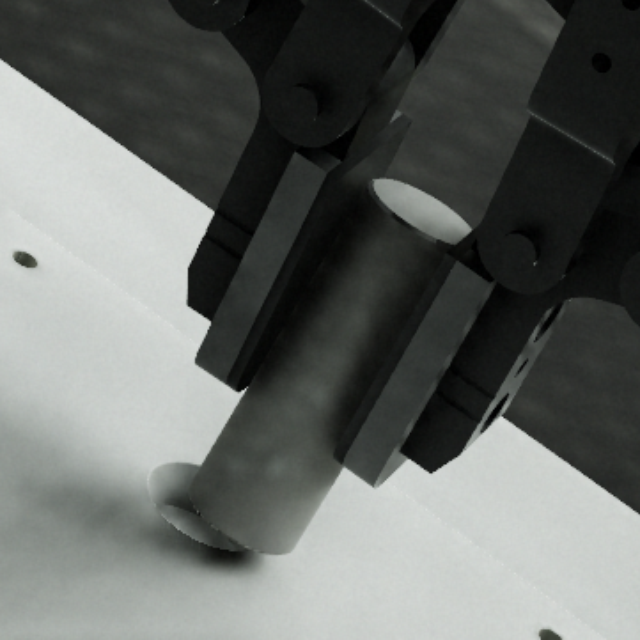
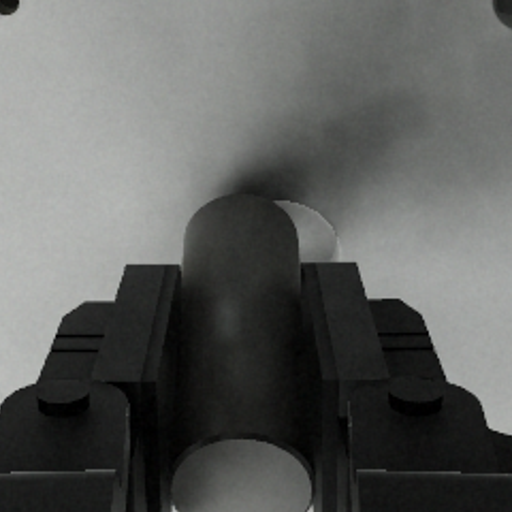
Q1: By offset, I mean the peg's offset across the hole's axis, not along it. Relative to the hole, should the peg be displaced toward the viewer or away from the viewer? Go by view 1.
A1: Away from the viewer
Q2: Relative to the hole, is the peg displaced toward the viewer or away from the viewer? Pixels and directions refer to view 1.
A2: Toward the viewer
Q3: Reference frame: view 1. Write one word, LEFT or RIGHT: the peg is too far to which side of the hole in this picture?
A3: RIGHT
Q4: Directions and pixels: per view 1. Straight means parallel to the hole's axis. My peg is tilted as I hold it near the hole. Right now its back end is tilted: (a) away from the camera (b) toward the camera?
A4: a
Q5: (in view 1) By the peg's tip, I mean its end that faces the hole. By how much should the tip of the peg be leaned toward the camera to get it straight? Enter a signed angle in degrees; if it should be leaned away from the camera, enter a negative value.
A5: -10°
